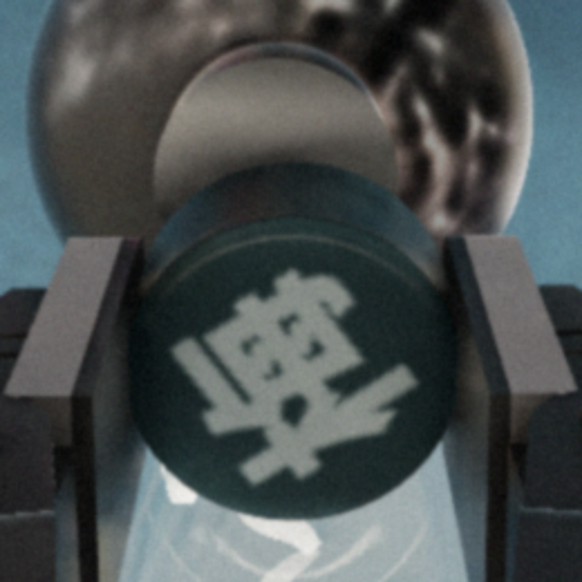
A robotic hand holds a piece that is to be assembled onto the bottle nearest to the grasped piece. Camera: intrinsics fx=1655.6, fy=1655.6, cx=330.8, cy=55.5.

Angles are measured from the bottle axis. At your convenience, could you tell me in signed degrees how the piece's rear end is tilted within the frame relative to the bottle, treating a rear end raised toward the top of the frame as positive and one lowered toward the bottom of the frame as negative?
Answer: -11°

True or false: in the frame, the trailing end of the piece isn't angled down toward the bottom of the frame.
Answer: False

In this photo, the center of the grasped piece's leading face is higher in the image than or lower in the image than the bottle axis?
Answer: Lower

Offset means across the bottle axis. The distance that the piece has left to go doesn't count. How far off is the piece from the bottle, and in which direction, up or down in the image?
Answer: 11.5 mm down

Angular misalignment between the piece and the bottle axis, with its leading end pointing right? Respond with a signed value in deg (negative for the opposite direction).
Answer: 1

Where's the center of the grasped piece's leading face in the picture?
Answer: [294, 305]

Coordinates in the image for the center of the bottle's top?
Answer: [276, 179]

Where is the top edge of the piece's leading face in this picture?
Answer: [293, 160]

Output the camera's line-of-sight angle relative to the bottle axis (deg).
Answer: 10

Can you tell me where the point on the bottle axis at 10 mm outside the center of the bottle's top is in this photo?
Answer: [275, 198]

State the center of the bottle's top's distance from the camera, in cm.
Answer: 16.3 cm

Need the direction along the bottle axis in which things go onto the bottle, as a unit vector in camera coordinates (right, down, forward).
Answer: [-0.03, -0.10, 0.99]

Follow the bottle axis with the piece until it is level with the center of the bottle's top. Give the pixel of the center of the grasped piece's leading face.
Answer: [294, 294]
